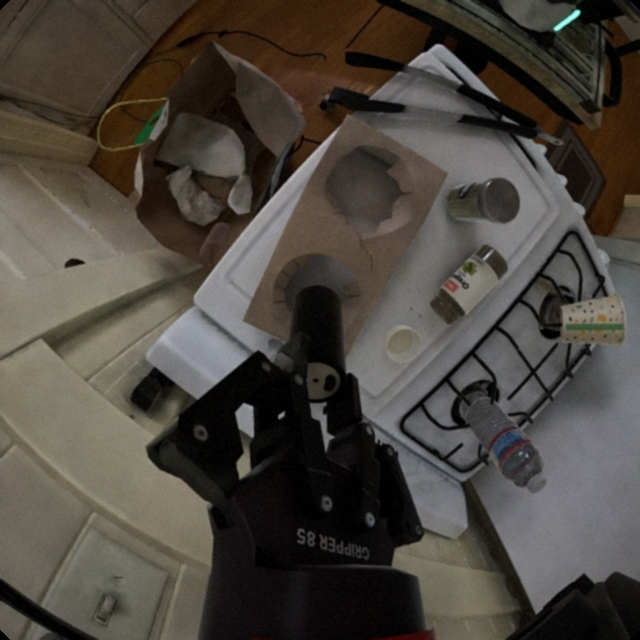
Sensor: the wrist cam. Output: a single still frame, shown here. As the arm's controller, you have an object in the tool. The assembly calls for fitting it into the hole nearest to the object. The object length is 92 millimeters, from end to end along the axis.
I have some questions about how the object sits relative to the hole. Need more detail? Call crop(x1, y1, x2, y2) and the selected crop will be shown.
crop(170, 180, 400, 410)
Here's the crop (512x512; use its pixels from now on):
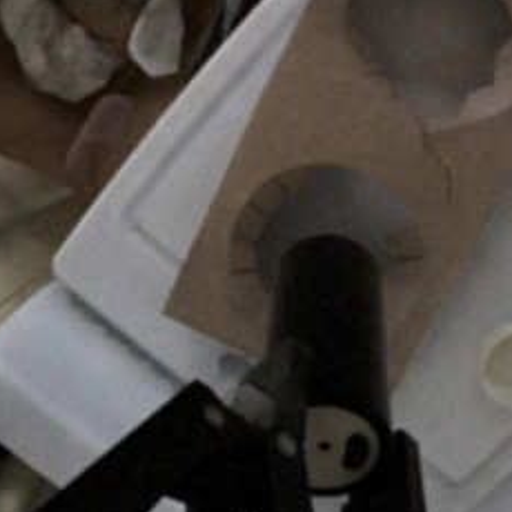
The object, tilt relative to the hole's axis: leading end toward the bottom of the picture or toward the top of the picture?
up
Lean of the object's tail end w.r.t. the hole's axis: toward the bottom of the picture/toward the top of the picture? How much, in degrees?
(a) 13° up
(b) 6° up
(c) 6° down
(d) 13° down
d
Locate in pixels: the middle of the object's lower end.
(328, 282)
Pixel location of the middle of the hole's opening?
(327, 262)
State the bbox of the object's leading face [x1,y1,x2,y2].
[274, 232, 382, 327]
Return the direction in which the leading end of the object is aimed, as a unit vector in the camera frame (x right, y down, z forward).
[0.01, -0.52, 0.86]
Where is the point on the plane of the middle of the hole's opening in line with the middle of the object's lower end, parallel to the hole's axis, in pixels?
(327, 265)
